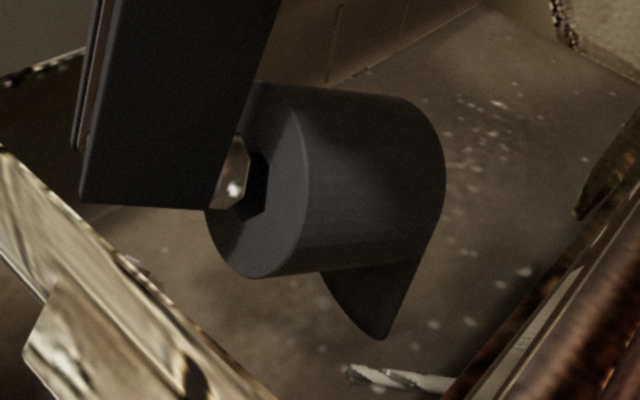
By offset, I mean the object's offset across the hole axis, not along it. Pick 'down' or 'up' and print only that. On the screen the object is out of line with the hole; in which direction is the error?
up
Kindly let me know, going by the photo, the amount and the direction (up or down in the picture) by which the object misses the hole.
Up, 2.0 mm
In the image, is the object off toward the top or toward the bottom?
Top
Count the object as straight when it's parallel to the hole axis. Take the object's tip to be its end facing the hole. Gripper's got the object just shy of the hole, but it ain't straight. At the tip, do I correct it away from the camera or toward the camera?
Away
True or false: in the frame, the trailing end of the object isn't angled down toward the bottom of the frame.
True
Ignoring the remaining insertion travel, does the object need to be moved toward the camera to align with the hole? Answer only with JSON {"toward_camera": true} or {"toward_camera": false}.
{"toward_camera": true}
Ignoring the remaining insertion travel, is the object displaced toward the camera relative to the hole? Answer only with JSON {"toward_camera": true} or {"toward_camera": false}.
{"toward_camera": false}
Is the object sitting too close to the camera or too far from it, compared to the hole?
Too far
